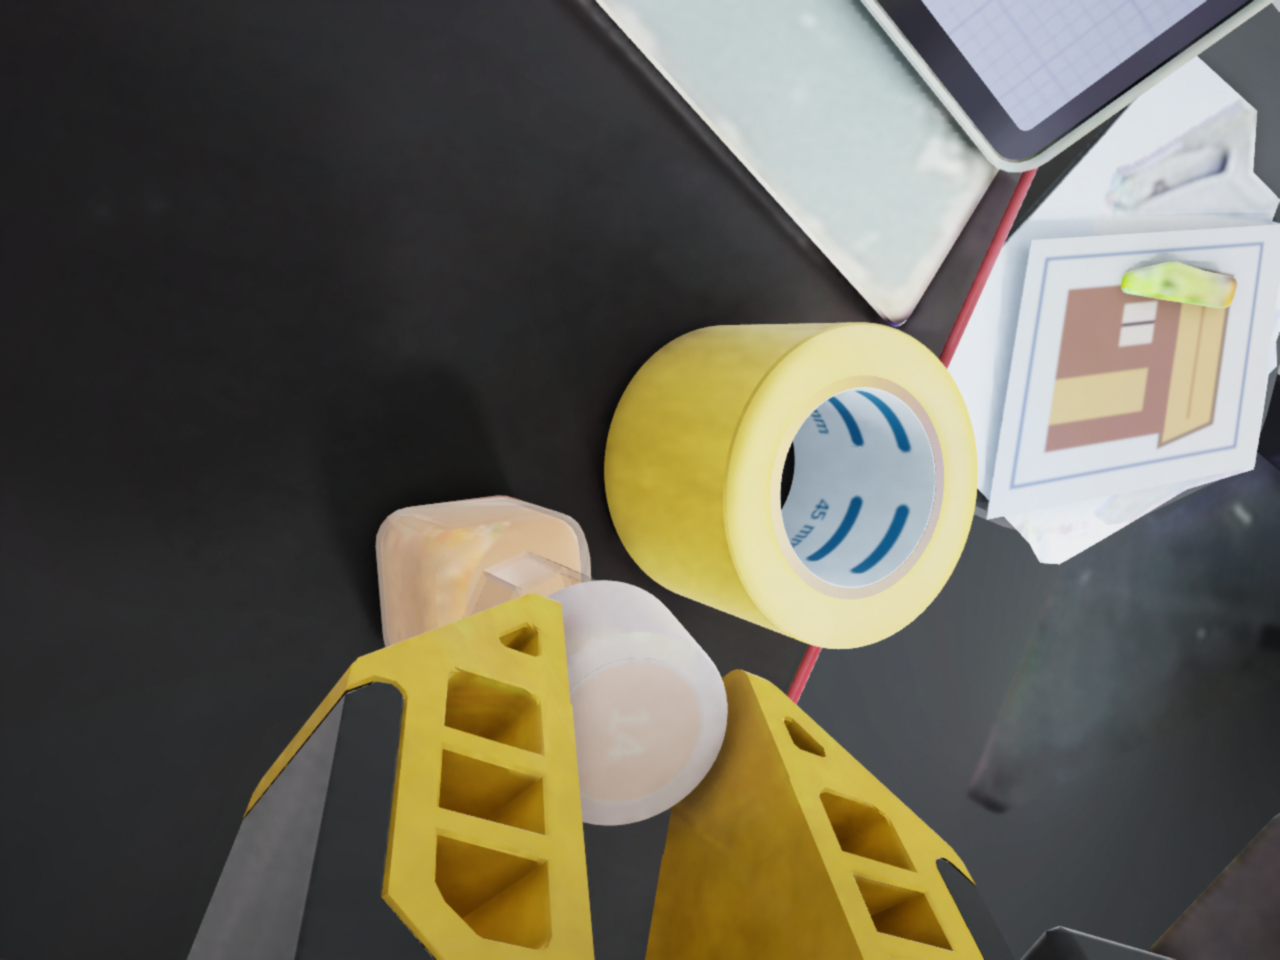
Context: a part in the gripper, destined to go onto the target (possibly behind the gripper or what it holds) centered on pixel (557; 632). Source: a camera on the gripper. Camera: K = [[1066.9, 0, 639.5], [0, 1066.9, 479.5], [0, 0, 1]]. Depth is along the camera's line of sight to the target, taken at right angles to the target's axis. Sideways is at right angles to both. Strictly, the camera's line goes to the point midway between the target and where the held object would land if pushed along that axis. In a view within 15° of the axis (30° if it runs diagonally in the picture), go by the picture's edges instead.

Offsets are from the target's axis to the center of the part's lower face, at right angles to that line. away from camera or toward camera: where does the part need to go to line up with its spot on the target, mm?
away from camera, 6.9 mm
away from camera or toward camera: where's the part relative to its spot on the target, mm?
toward camera, 6.9 mm
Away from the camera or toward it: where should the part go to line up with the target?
Away from it
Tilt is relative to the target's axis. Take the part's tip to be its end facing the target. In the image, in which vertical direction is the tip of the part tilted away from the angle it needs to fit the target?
Up
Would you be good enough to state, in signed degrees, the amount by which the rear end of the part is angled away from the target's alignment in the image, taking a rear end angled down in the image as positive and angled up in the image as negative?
+14°
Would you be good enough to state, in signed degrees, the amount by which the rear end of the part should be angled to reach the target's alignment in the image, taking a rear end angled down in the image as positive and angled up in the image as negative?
-14°
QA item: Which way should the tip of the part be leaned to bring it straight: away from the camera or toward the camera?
The tip should be leaned 6° toward the camera.
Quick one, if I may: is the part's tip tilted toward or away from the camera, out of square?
Away
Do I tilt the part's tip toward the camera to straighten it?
Yes.
